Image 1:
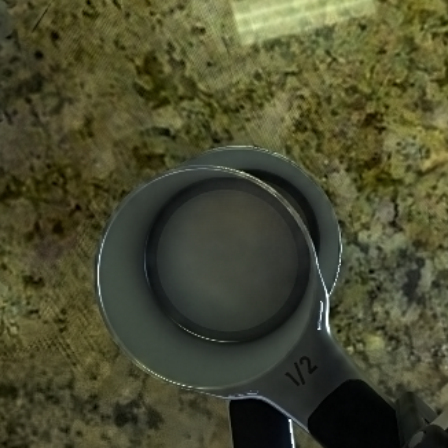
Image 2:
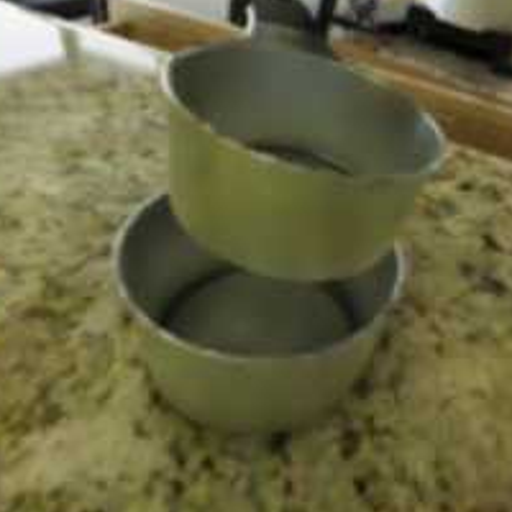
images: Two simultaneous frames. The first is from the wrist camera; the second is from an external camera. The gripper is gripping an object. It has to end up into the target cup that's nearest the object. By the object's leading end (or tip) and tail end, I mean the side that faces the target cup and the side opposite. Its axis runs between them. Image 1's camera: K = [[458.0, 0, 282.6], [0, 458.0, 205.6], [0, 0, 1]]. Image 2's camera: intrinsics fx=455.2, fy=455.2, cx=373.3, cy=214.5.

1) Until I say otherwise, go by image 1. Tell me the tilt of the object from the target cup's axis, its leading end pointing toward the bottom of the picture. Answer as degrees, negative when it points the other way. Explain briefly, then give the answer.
Leading end at [226, 260]
30 mm back along its center line: [207, 277]
If it were straight, that would be at [214, 270]
The difference has a component of 6.9 px toward the bottom of the picture
At about 3.1 px/mm, that's 6.9 / 3.1 = 2.2 mm
Its tail end leans asin(2.2 / 30) = 4° that way, so its leading end points toward the top of the picture
Final answer: -4
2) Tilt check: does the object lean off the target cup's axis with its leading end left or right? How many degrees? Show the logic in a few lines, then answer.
Leading end at [226, 260]
30 mm back along its center line: [207, 277]
If it were straight, that would be at [214, 270]
The difference has a component of 7.8 px left
At about 3.09 px/mm, that's 7.8 / 3.09 = 2.5 mm
Its tail end leans asin(2.5 / 30) = 5° that way, so its leading end points right
Final answer: right, 5 degrees
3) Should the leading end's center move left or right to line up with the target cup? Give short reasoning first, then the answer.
Leading end at [226, 260], target cup at [238, 247]
Gap along the axis ≈ 15.1 mm
Pushed straight in, it lands at [231, 257]
Its miss has a component of 7.2 px left
Scale that way ≈ 2.37 px/mm
Offset = 7.2 / 2.37 = 3.0 mm
Final answer: right
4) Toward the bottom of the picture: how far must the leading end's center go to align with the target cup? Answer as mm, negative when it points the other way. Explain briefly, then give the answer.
Leading end at [226, 260], target cup at [238, 247]
Gap along the axis ≈ 15.1 mm
Pushed straight in, it lands at [231, 257]
Its miss has a component of 9.1 px toward the bottom of the picture
Scale that way ≈ 2.38 px/mm
Offset = 9.1 / 2.38 = 3.8 mm
Final answer: -3.8
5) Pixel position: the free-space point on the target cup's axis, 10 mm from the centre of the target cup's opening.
[236, 249]
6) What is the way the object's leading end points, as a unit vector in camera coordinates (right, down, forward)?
[0.09, -0.06, 0.99]
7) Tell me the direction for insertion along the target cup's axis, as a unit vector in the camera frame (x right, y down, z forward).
[0.00, 0.01, 1.00]
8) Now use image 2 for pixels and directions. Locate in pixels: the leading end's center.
[289, 203]
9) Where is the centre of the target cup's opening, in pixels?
[270, 243]
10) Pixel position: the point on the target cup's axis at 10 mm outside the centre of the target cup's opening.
[272, 218]
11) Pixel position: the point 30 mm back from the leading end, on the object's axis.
[312, 113]
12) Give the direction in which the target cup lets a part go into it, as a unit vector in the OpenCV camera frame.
[-0.19, 0.79, 0.58]
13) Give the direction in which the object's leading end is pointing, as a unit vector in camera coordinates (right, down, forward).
[-0.30, 0.78, 0.55]
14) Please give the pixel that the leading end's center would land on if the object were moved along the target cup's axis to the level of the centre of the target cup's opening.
[285, 241]
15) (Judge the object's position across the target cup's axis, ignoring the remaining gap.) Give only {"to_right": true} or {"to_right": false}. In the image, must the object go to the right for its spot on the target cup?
{"to_right": false}
